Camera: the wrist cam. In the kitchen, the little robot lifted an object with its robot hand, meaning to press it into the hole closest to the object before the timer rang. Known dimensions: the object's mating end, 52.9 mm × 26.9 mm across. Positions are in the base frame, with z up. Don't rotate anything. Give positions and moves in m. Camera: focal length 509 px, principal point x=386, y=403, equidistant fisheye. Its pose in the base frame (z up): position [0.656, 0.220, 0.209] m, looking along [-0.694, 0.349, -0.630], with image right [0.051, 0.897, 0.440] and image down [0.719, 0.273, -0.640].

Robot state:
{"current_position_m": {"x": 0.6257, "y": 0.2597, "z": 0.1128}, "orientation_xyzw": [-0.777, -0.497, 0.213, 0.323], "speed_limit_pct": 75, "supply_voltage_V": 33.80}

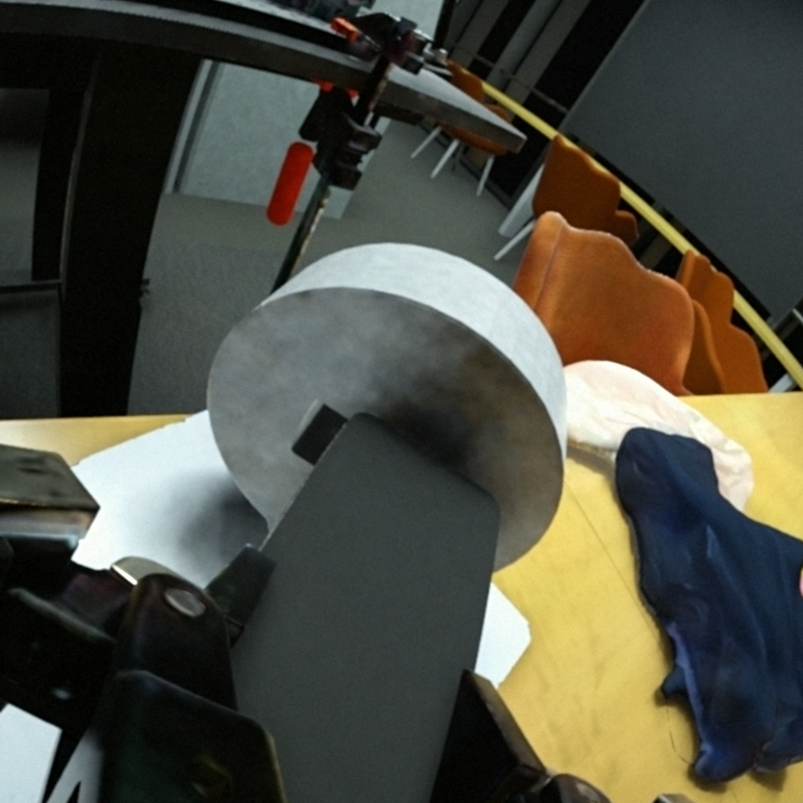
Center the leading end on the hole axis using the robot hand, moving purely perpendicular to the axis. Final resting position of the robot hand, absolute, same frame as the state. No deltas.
{"x": 0.6212, "y": 0.2494, "z": 0.0977}
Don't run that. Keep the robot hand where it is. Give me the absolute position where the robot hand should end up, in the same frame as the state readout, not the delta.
{"x": 0.6257, "y": 0.2597, "z": 0.1128}
